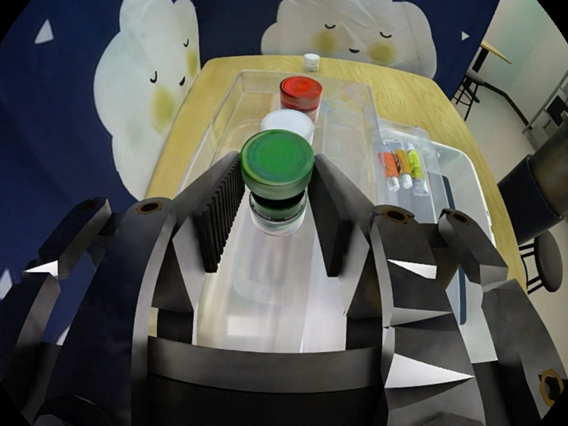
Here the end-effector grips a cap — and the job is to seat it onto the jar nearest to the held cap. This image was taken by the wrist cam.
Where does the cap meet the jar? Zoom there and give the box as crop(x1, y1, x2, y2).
crop(200, 110, 330, 240)
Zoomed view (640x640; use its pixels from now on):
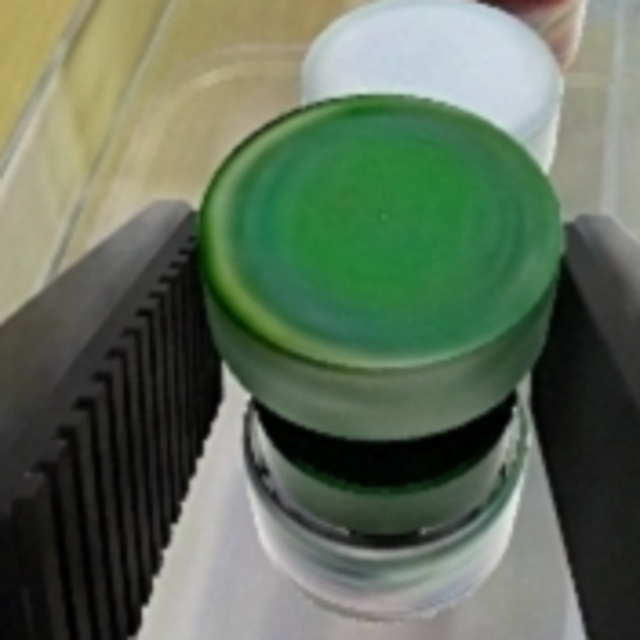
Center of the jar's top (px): (384, 377)
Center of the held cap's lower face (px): (379, 293)
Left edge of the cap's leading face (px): (208, 294)
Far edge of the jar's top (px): (384, 272)
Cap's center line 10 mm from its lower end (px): (380, 227)
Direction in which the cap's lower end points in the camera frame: [-0.03, 0.44, 0.90]
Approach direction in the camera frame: [-0.02, 0.45, 0.89]
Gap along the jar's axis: 11.1 mm
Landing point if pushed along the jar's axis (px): (380, 356)

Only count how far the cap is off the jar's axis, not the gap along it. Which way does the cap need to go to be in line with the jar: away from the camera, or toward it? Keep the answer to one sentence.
It needs to go toward the camera.

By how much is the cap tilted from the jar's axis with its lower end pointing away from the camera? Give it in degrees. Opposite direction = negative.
0
